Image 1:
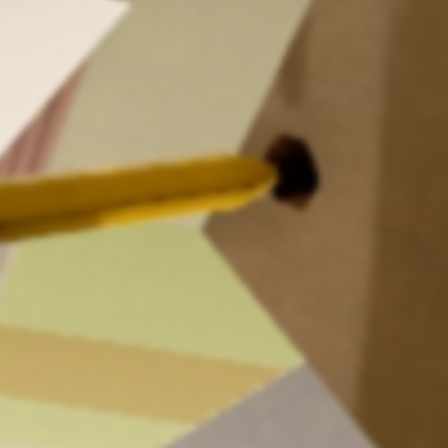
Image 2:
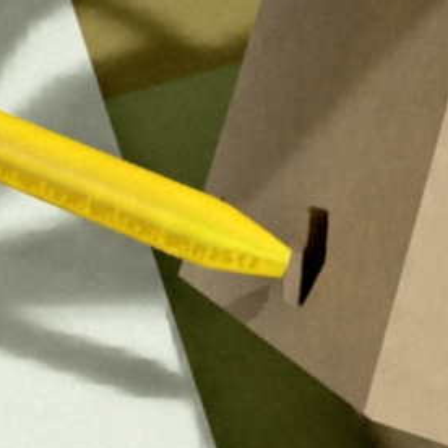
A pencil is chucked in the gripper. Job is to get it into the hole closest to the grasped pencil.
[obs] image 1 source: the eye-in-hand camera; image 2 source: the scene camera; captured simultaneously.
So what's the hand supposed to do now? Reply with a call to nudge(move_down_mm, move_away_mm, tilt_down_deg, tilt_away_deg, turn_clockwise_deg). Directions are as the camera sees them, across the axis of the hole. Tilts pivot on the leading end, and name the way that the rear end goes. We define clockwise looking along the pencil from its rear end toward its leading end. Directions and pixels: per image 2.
nudge(-1.4, 1.4, 4, -8, 0)
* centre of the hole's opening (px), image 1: [290, 171]
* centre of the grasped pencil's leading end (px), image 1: [271, 173]
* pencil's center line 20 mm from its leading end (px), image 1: [175, 187]
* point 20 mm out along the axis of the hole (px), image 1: [181, 192]
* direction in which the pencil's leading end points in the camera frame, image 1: [0.76, -0.04, 0.65]
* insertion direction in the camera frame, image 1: [0.84, -0.10, 0.53]
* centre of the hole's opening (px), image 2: [305, 255]
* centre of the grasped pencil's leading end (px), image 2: [288, 264]
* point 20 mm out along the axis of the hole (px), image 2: [120, 194]
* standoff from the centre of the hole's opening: 1.9 mm
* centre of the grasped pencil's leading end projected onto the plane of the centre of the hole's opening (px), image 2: [305, 270]
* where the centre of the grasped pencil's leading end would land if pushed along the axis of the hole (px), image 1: [281, 171]
